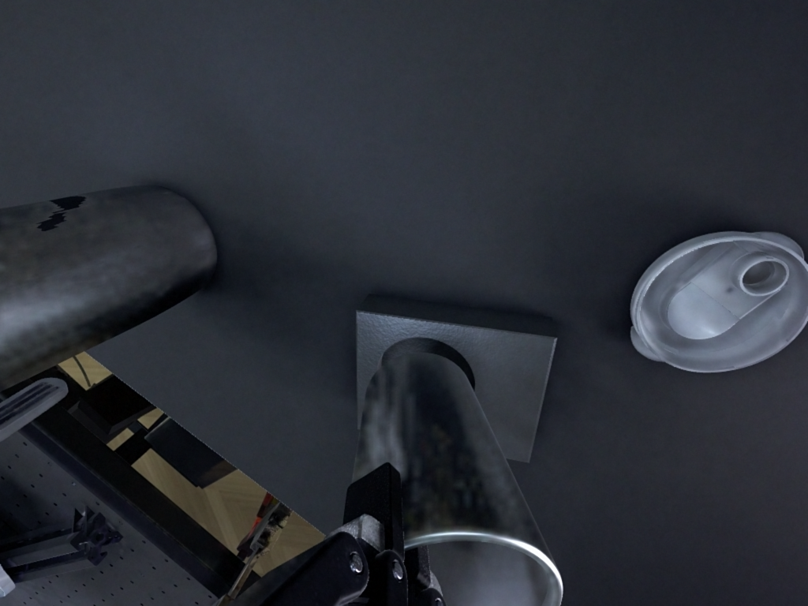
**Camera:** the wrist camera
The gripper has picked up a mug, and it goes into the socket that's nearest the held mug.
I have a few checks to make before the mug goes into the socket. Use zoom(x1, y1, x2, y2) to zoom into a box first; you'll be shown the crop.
zoom(200, 126, 680, 606)
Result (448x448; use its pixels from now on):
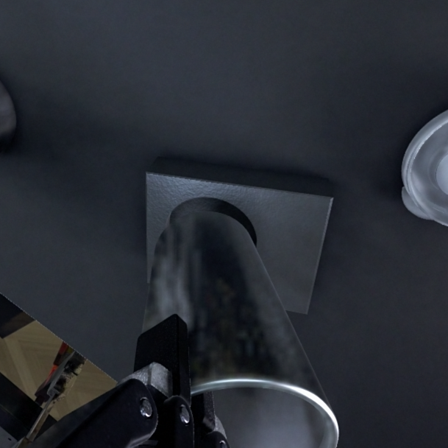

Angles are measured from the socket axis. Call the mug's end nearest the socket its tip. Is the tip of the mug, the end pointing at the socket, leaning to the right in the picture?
No

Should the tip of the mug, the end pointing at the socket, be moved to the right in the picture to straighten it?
Yes

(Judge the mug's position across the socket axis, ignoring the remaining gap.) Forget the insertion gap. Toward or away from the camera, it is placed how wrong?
Too much toward the camera

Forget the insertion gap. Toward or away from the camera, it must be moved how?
Away from the camera
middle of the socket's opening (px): (209, 238)
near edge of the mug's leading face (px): (215, 211)
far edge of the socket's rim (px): (198, 272)
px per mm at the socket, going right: 1.3
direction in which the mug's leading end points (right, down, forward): [-0.06, -0.42, 0.91]
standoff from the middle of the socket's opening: 23.8 mm
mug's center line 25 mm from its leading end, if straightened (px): (195, 275)
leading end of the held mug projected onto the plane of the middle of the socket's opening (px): (209, 232)
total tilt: 17°
